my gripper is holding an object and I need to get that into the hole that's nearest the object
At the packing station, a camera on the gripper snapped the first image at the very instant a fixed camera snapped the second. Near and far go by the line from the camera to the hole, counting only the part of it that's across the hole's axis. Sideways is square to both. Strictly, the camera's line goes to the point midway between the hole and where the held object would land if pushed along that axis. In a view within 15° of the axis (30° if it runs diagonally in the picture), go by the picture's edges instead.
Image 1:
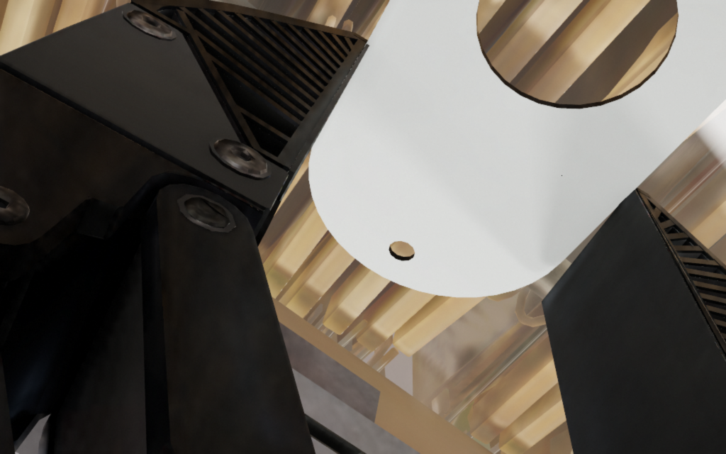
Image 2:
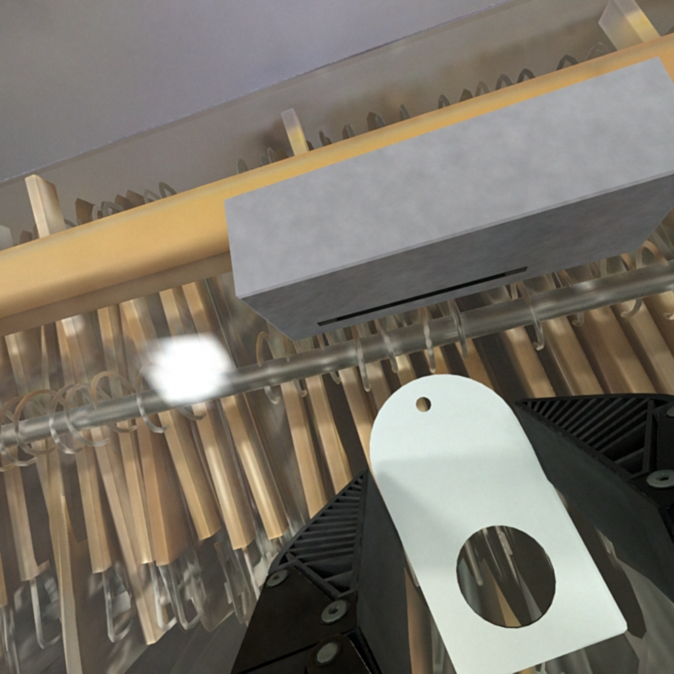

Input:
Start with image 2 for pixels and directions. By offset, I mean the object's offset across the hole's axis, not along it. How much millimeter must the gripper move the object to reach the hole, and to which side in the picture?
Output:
8.4 mm to the right
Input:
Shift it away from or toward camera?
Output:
Toward
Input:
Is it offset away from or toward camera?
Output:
Away
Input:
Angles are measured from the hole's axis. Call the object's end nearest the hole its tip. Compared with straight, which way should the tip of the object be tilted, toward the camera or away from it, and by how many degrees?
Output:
Away from the camera, 3°
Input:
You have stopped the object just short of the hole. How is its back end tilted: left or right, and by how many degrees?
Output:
Right, 11°
